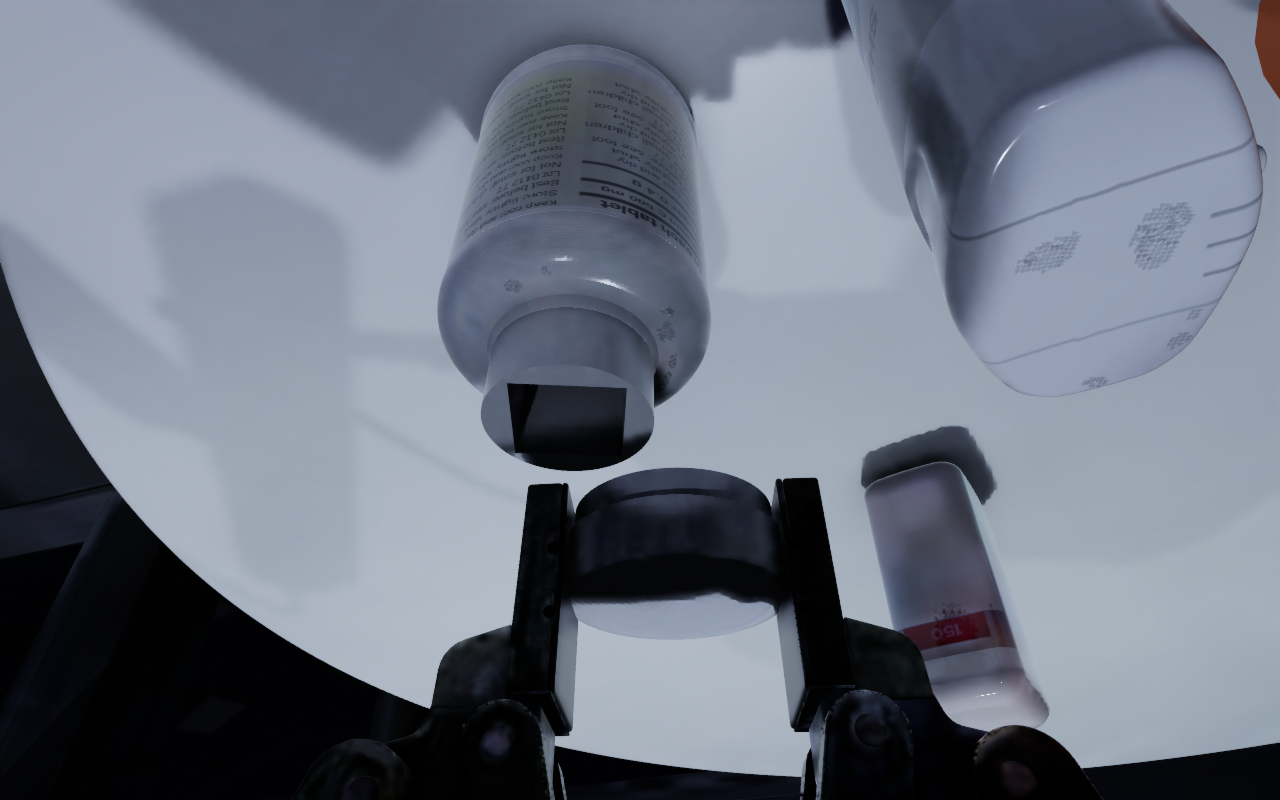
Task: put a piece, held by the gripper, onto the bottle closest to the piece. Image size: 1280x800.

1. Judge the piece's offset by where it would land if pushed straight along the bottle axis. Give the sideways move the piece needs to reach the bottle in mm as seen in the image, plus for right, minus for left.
-20 mm

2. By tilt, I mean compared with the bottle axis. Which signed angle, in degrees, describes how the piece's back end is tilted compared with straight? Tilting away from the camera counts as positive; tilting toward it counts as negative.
+3.4°

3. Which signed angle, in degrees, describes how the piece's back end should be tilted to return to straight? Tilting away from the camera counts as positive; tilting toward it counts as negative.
-3.4°

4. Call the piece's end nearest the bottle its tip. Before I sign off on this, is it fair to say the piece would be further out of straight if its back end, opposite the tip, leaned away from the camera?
Yes

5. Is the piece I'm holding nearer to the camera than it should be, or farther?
It's farther than it should be.

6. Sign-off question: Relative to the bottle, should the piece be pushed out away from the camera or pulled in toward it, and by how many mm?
In toward the camera, 11 mm
